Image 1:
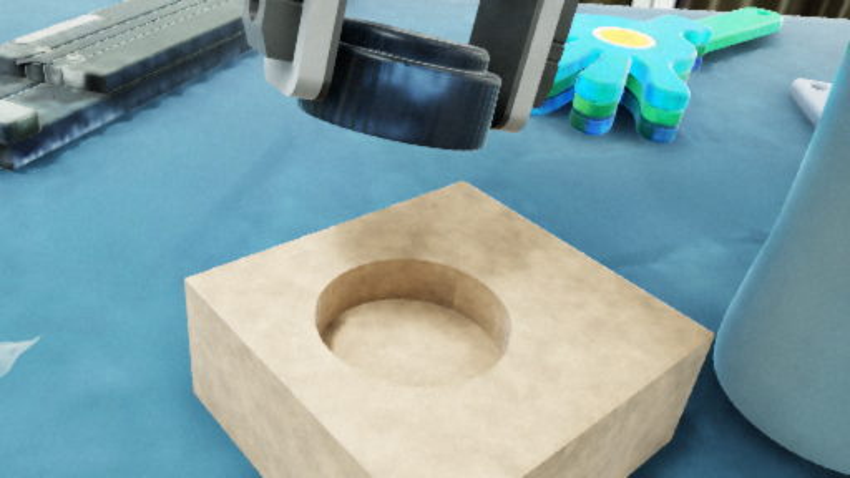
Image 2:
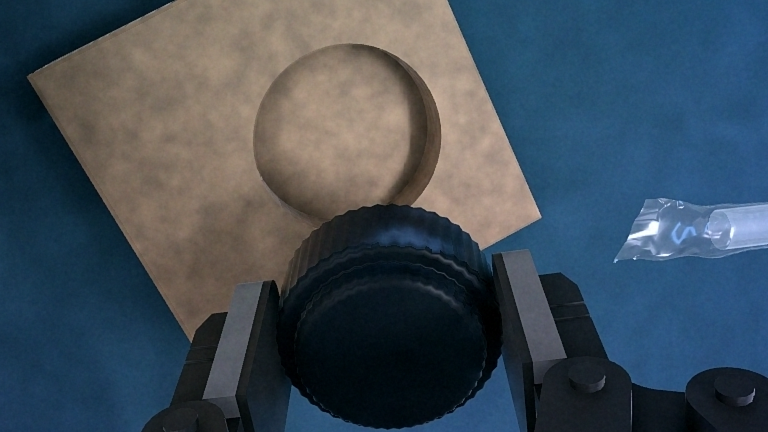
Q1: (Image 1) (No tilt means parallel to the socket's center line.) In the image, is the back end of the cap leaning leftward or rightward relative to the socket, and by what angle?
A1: Rightward, 7°

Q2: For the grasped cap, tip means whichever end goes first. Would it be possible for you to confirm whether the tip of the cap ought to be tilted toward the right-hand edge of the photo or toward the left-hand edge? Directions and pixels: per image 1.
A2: It ought to be tilted toward the right-hand edge.

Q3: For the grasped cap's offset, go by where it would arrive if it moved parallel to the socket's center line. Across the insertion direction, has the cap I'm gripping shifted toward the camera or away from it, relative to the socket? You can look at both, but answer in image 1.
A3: It has shifted away from the camera.

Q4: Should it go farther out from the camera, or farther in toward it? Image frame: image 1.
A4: Farther in toward the camera, 24 mm.

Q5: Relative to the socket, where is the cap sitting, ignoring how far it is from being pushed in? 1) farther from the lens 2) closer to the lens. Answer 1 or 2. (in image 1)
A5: 1

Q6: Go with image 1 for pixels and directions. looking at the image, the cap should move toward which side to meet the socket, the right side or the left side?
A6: the right side

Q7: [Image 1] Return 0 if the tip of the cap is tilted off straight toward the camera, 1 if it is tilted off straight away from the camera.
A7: 0

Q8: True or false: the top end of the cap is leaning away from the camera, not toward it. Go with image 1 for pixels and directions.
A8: True
